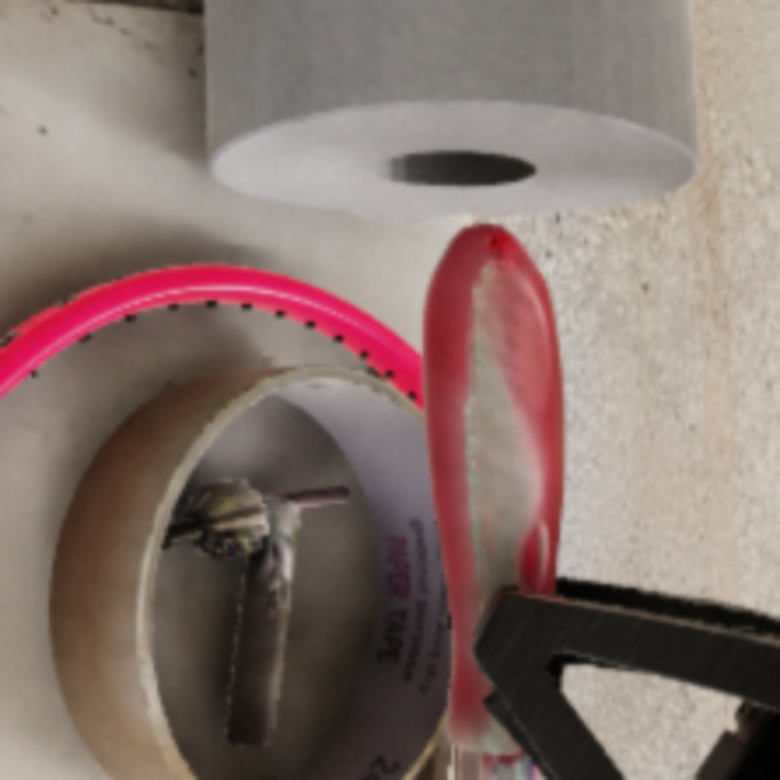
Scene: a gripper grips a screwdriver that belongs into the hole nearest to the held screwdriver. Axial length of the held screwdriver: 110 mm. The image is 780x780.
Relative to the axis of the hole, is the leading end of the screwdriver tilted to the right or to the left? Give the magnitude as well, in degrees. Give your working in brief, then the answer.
Leading end at [482, 225]
50 mm back along its center line: [500, 555]
If it were straight, that would be at [485, 556]
The difference has a component of 14.8 px to the right
At about 6.7 px/mm, that's 14.8 / 6.7 = 2.2 mm
Its back end leans asin(2.2 / 50) = 3° that way, so its leading end points to the left
=> left, 3°
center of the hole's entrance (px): [454, 170]
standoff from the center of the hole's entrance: 12.3 mm
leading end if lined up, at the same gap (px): [456, 242]
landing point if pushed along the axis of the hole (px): [480, 147]
